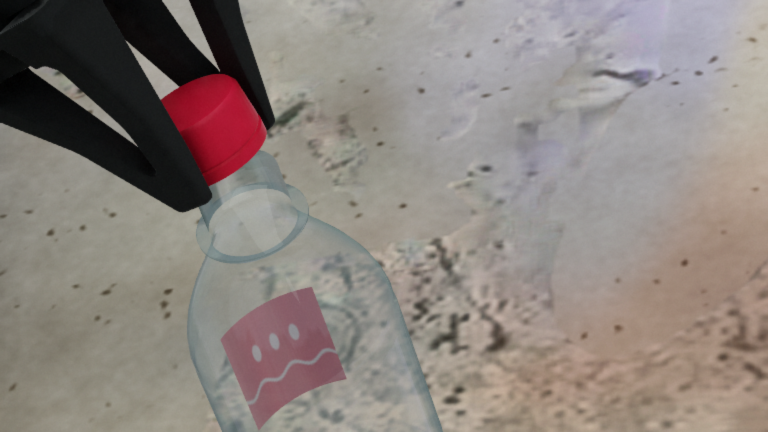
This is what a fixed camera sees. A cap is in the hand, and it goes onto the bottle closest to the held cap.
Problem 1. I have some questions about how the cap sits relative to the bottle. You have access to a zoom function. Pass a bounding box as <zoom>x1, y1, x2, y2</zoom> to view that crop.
<zoom>130, 50, 320, 240</zoom>
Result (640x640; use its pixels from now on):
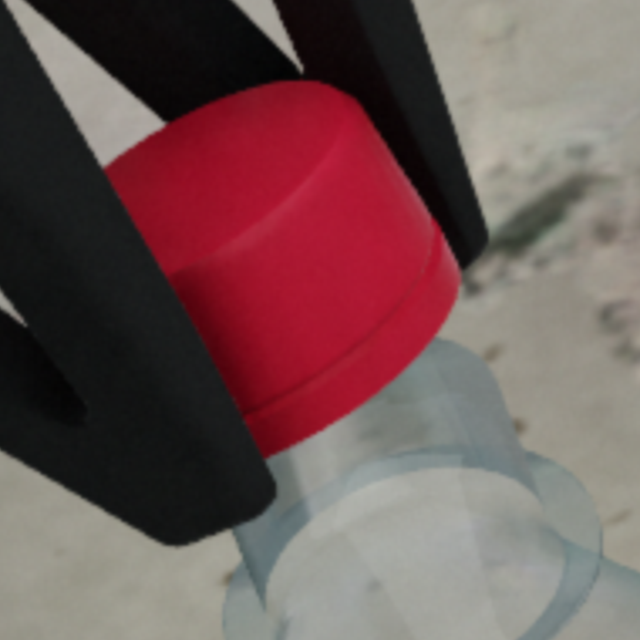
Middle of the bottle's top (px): [355, 433]
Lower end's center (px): [291, 359]
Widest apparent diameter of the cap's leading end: 387 px
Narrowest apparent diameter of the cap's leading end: 151 px
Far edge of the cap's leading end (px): [270, 286]
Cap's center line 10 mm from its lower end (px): [232, 263]
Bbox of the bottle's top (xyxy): [209, 333, 501, 535]
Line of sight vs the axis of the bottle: 53.2°
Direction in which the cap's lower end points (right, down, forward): [0.45, 0.77, 0.44]
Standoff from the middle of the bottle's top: 7 mm
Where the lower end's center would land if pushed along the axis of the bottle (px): [317, 425]
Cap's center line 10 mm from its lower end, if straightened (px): [254, 267]
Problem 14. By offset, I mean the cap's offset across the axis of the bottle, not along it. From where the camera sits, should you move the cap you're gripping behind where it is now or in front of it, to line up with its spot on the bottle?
In front
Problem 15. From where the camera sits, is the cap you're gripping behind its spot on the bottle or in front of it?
Behind
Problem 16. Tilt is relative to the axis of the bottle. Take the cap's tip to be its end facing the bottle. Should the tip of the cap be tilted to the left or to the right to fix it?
The tip should be tilted to the left.
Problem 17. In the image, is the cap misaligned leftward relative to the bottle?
Yes
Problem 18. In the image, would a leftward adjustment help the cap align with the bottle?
No
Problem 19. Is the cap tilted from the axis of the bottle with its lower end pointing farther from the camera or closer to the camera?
Closer
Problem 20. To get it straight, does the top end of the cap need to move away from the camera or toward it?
Toward
